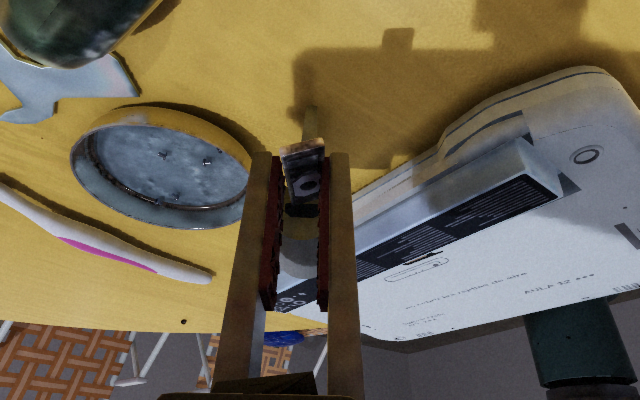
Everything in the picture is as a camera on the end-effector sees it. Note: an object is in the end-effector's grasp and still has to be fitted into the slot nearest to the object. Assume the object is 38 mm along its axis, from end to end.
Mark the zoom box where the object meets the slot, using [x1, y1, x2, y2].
[240, 130, 400, 290]
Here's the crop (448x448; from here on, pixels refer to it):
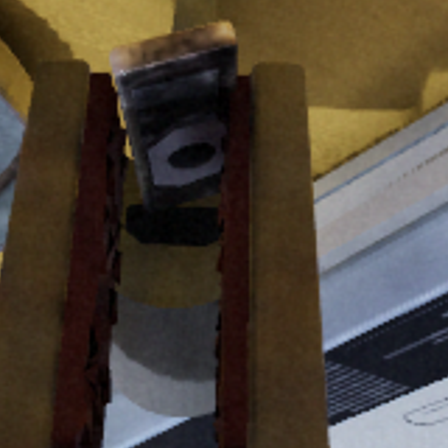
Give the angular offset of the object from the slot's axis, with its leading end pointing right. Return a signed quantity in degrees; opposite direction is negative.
1
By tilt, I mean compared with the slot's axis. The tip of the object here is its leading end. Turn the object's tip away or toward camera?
toward
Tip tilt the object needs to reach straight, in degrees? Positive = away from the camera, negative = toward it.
-13°
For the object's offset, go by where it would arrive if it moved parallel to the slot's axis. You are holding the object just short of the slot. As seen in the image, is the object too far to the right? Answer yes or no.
Yes
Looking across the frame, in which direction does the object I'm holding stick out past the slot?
To the right.
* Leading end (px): (187, 193)
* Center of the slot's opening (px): (176, 225)
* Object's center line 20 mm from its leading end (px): (182, 125)
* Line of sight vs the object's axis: 21°
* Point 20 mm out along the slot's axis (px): (171, 131)
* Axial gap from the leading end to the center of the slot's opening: 7.5 mm
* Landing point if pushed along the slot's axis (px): (189, 225)
